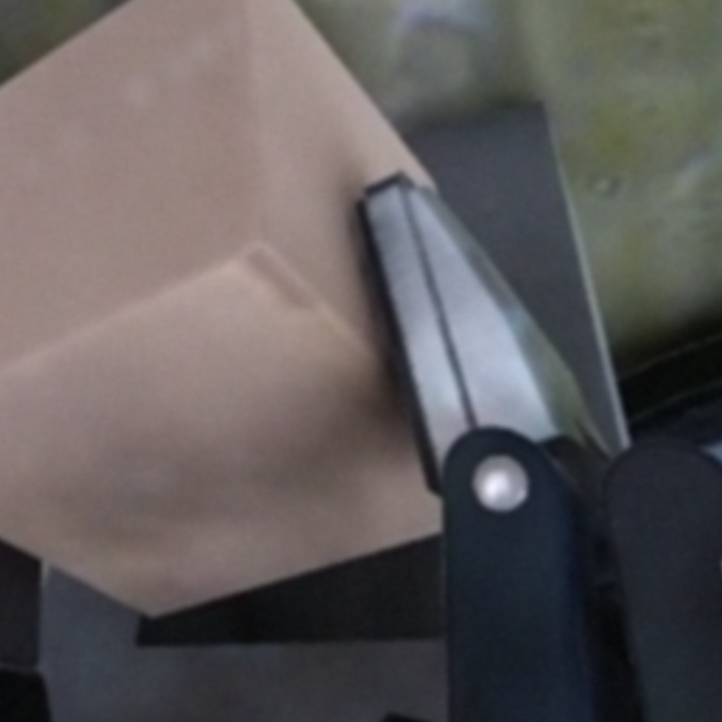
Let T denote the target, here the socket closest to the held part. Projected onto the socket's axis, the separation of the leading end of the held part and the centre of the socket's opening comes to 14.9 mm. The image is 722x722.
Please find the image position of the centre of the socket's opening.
(335, 459)
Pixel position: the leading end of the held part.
(302, 388)
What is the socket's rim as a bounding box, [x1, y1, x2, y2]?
[133, 298, 554, 647]
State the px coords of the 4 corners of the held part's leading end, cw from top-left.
(159, 312), (435, 182), (531, 509), (150, 621)
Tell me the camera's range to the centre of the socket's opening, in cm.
16.2 cm
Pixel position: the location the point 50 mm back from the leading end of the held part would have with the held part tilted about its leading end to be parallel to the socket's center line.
(173, 151)
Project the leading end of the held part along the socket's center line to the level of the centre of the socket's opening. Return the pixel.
(332, 443)
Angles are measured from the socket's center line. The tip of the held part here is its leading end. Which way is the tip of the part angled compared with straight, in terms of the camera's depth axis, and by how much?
Away from the camera, 4°
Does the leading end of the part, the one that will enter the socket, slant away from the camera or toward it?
away
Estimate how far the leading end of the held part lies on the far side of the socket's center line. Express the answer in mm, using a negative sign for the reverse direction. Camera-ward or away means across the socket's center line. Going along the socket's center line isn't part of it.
3.2
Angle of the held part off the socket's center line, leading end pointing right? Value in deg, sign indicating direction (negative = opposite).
14
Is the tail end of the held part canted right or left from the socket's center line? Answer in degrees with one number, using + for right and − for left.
-14
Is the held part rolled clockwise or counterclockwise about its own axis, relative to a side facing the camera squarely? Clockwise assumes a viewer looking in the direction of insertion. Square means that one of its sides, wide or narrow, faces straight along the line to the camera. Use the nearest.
clockwise
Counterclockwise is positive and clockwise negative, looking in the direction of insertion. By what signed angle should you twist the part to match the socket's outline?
-6°
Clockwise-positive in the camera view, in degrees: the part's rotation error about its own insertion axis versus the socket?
-6°
